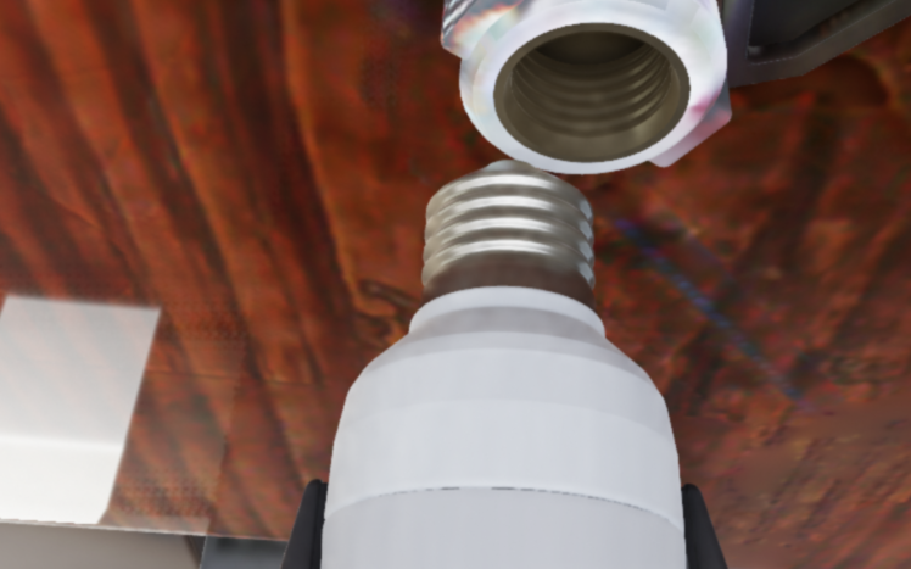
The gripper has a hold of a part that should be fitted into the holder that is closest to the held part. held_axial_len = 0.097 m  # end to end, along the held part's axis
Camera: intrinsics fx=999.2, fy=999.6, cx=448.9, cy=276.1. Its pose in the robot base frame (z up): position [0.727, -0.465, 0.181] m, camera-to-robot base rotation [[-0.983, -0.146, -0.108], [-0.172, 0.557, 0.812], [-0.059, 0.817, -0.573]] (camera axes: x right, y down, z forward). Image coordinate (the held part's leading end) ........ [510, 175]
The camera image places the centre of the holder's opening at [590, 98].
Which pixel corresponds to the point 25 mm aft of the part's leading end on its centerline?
[507, 316]
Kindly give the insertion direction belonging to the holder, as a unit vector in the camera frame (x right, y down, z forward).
[0.06, -0.82, 0.57]
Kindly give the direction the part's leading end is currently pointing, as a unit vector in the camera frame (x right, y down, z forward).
[0.05, -0.88, 0.47]
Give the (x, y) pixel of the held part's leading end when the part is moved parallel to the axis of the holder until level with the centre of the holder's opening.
[512, 97]
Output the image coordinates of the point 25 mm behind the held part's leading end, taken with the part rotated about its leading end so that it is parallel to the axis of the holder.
[506, 305]
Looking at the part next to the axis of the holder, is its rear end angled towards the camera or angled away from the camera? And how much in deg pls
7° away
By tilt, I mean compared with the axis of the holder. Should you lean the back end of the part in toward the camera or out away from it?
toward
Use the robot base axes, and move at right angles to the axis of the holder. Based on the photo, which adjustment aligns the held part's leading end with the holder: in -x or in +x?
-x
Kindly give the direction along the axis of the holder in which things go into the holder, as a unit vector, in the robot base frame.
[0.00, 0.00, -1.00]
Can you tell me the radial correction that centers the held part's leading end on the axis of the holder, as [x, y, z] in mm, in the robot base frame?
[-12.8, -2.8, 0.0]
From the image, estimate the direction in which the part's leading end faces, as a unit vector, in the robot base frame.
[0.03, -0.12, -0.99]
